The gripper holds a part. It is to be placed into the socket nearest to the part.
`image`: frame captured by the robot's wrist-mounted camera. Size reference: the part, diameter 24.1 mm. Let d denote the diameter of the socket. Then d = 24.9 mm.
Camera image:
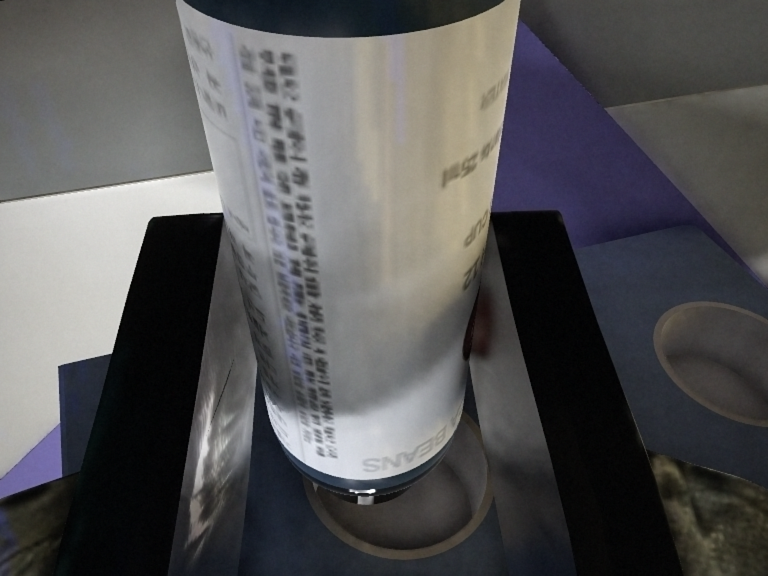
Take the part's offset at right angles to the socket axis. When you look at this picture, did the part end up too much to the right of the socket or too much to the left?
left
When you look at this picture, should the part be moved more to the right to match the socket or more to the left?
right
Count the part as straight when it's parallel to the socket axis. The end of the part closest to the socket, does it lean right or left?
It leans right.
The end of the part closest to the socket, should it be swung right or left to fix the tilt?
It should be swung left.
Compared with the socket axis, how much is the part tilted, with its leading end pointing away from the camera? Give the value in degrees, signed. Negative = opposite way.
1
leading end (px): (368, 450)
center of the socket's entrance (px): (399, 463)
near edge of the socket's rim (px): (391, 549)
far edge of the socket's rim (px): (405, 392)
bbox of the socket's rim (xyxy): [311, 392, 487, 549]
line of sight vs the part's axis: 31°
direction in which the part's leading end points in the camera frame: [0.00, 0.71, 0.71]
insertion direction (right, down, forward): [-0.06, 0.72, 0.69]
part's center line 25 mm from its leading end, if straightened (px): (377, 328)
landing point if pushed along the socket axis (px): (367, 461)
